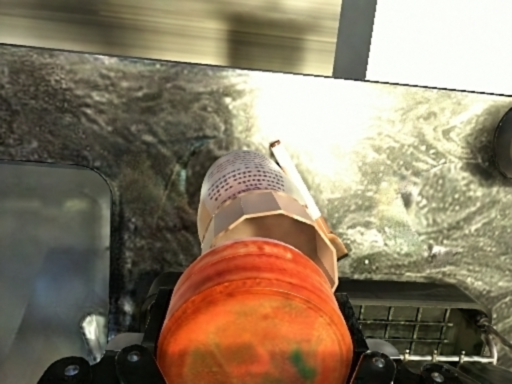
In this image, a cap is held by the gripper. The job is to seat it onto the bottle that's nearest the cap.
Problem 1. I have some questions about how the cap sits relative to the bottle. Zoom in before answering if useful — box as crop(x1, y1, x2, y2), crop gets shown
crop(70, 114, 340, 384)
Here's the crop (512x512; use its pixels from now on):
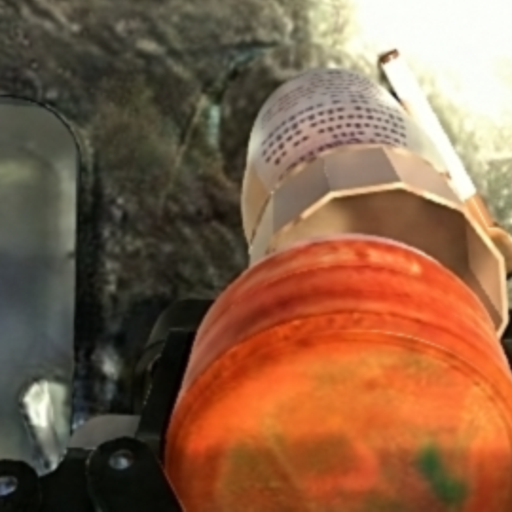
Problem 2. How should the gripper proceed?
Tilt the cap's tail end 5° right and 7° closer to the camera, pivoting on its leading end. Move the cap 10.8 mm right and 6.5 mm closer to the camera. Then push it straight on.
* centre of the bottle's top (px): [380, 308]
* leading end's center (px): [345, 357]
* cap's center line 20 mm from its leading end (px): [348, 415]
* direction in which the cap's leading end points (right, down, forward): [-0.03, -0.37, 0.93]
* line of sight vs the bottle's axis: 27°
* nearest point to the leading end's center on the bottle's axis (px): [384, 321]
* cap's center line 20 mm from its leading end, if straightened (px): [354, 404]
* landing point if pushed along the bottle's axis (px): [343, 342]
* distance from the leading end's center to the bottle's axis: 12.6 mm
